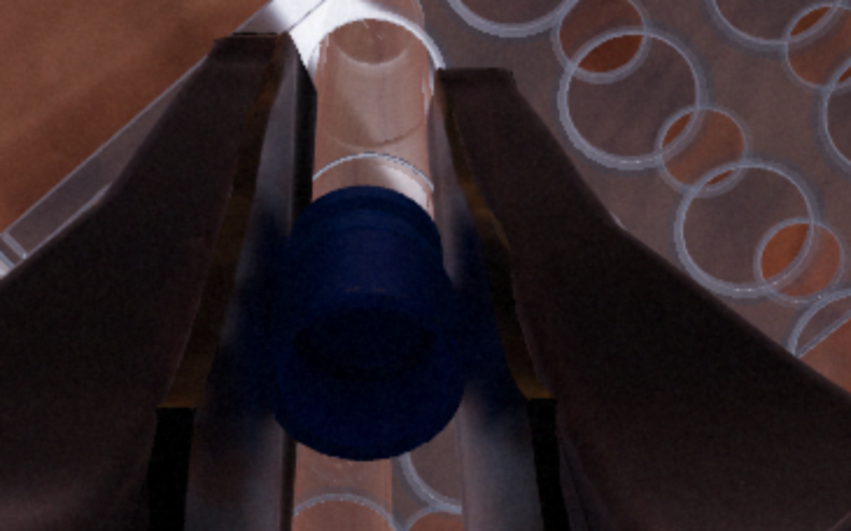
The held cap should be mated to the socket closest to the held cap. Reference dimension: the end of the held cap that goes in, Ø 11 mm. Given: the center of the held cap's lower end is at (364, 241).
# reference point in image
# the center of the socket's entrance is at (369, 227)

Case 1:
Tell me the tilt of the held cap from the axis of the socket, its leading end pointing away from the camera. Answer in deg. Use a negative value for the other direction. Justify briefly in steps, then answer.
Leading end at (364, 241)
10 mm back along its center line: (364, 320)
If it were straight, that would be at (361, 293)
The difference has a component of 28.2 px further from the camera
At about 14.12 px/mm, that's 28.2 / 14.12 = 2.0 mm
Its tail end leans asin(2.0 / 10) = 12° that way, so its leading end points nearer to the camera
Answer: -12
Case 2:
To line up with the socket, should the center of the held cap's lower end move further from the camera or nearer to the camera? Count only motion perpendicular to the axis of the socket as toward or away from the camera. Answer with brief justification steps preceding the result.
Leading end at (364, 241), socket at (369, 227)
Gap along the axis ≈ 11.6 mm
Pushed straight in, it lands at (366, 189)
Its miss has a component of 37.7 px nearer to the camera
Scale that way ≈ 12.27 px/mm
Offset = 37.7 / 12.27 = 3.1 mm
Answer: Further
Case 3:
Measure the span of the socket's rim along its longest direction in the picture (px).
146
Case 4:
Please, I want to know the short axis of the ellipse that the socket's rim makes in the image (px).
137
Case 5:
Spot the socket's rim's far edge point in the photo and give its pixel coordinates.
(366, 296)
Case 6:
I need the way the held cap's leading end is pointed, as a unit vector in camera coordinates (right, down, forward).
[-0.03, -0.43, 0.90]
